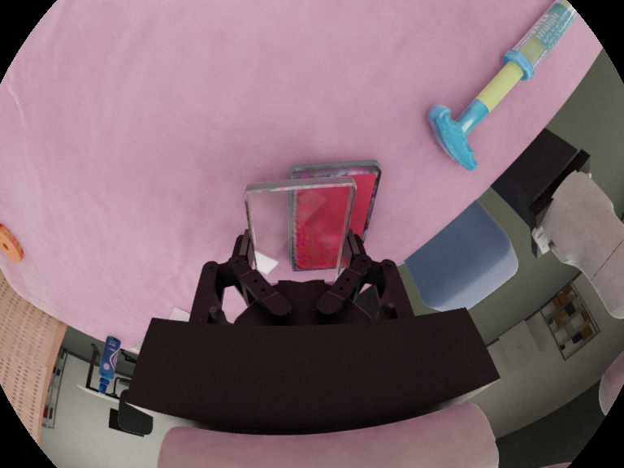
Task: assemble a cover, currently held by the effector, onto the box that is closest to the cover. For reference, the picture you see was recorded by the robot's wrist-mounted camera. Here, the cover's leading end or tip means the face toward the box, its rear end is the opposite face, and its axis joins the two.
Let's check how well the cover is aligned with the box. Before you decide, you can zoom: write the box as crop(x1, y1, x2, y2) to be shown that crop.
crop(130, 30, 470, 370)
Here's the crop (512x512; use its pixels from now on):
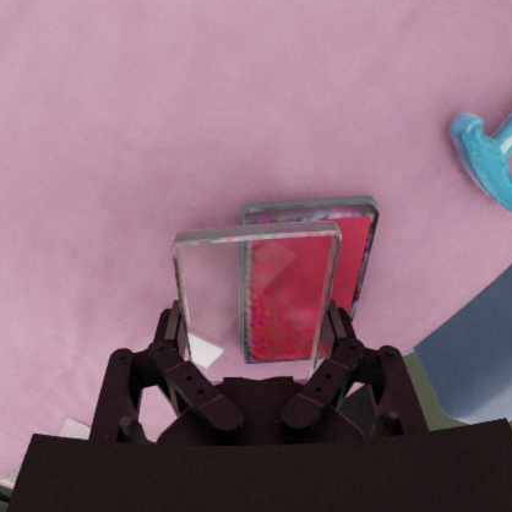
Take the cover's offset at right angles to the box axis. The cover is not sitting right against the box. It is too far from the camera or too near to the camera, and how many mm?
Too near to the camera, by 8.7 mm.
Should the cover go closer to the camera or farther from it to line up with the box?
Farther
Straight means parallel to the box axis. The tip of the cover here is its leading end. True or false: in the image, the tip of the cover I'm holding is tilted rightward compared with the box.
True
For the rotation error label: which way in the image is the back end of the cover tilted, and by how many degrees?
Left, 3°
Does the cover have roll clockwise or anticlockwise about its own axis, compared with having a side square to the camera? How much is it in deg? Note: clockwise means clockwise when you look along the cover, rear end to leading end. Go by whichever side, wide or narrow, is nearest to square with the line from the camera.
2° clockwise
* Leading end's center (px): (253, 317)
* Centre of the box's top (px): (303, 299)
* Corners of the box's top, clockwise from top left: (241, 214), (380, 214), (343, 357), (244, 365)
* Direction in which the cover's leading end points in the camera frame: [-0.07, -0.68, 0.73]
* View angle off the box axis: 44°
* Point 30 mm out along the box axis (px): (312, 335)
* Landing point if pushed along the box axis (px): (251, 299)
